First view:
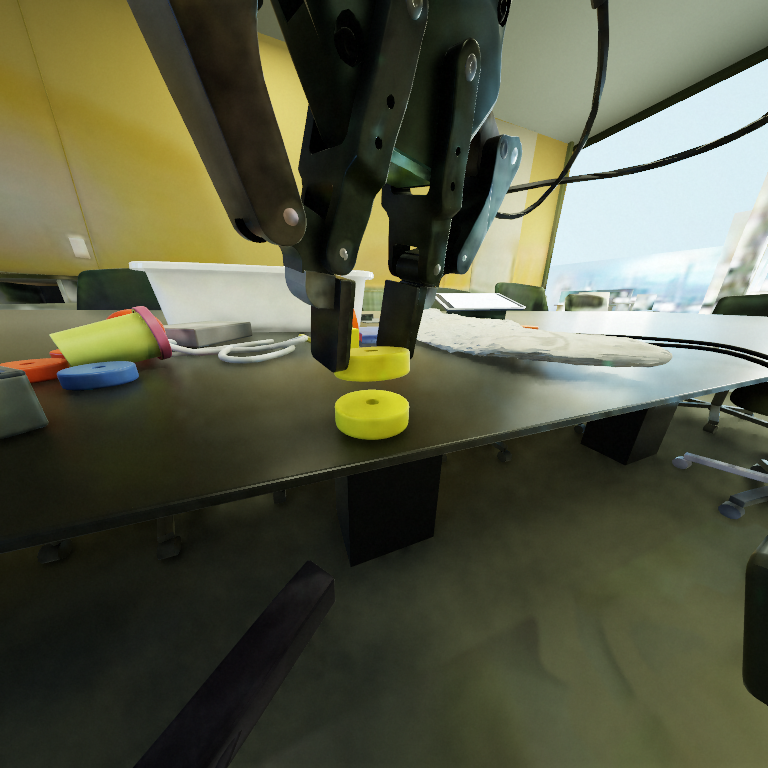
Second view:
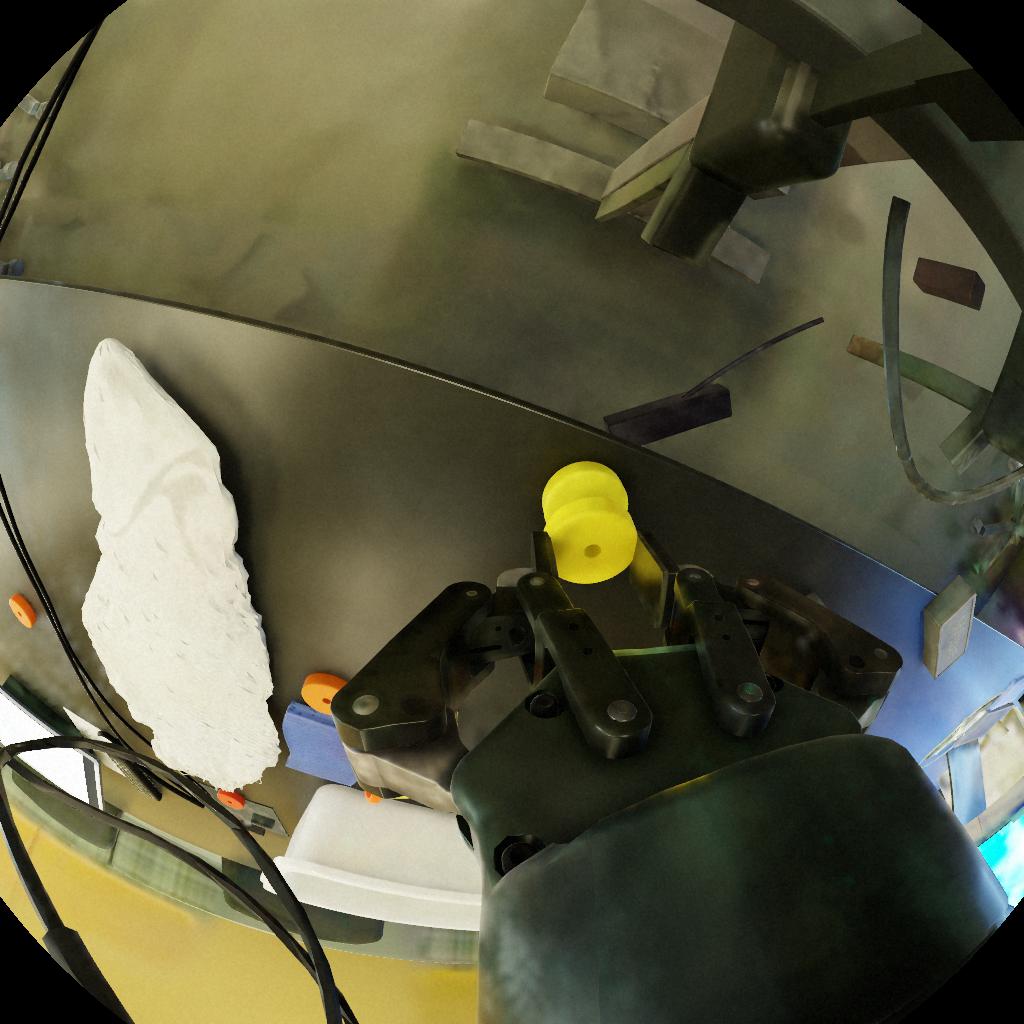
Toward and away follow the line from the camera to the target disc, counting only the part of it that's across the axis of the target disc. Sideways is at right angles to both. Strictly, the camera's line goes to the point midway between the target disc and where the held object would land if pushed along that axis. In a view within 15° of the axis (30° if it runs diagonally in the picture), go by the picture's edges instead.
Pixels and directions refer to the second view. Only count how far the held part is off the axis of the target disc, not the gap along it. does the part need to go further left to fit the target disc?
no
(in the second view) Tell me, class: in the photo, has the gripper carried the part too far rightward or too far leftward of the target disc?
It has carried it too far leftward.
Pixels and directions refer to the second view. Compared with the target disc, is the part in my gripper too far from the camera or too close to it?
It's too far from the camera.
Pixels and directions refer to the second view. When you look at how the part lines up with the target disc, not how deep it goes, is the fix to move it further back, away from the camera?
No
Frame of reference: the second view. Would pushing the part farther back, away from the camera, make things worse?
Yes
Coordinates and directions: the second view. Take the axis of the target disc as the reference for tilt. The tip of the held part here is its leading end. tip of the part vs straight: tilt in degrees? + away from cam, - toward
-5°
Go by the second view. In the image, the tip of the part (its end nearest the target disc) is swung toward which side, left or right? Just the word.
right
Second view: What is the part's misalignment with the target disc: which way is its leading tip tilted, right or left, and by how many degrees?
Right, 2 degrees
